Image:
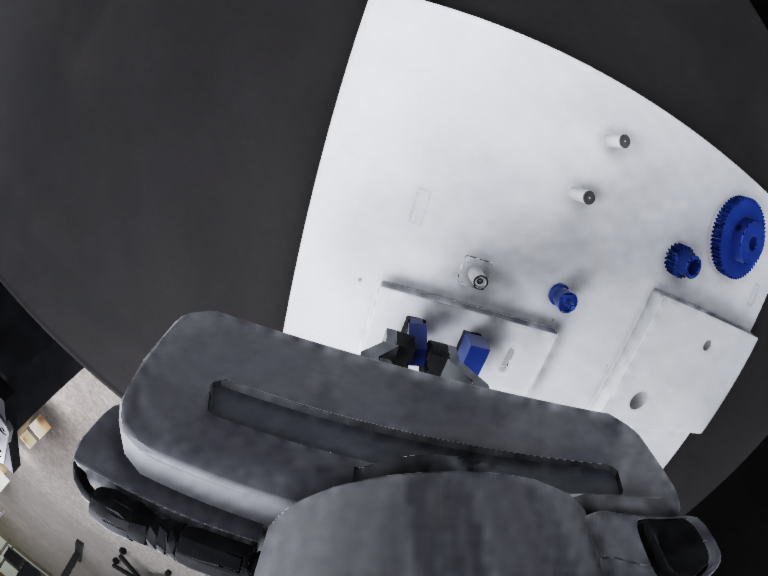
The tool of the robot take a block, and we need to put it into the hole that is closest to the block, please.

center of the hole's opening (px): [410, 335]
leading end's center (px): [414, 333]
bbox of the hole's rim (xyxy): [398, 318, 422, 351]
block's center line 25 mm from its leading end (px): [416, 355]
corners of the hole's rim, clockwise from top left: [408, 318], [422, 322], [412, 351], [398, 347]
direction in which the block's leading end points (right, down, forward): [0.03, -0.35, 0.94]
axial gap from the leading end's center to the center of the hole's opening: 6.7 mm
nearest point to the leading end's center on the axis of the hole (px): [411, 340]
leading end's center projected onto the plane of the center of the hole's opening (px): [414, 327]

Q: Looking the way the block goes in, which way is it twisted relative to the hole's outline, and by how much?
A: Counterclockwise, 12°

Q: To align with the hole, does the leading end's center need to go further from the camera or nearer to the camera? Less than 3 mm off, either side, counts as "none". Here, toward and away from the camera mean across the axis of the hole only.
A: further

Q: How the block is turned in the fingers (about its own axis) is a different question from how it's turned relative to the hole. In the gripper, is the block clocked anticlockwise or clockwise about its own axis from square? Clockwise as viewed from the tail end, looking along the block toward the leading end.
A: anticlockwise

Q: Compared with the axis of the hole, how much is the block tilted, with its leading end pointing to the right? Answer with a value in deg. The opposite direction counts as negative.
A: 1

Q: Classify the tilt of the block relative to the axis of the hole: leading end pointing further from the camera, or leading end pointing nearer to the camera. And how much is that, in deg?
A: 0°
